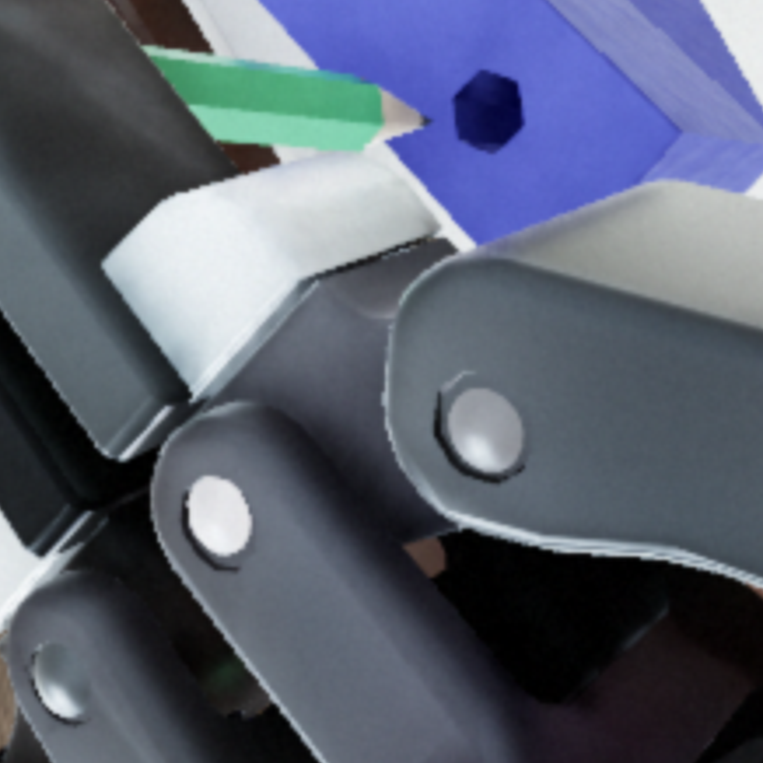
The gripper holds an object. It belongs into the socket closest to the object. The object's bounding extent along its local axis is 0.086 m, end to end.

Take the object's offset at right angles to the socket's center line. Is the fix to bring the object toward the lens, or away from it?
Toward the lens, 6 mm.

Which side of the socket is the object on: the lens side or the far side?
the far side

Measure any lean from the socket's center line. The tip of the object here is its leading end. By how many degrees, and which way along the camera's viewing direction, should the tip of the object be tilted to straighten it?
8° away from the camera

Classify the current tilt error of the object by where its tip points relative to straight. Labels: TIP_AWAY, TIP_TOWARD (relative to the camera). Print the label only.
TIP_TOWARD

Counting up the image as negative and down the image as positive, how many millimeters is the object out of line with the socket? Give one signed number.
+2 mm

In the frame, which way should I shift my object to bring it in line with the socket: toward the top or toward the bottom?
top
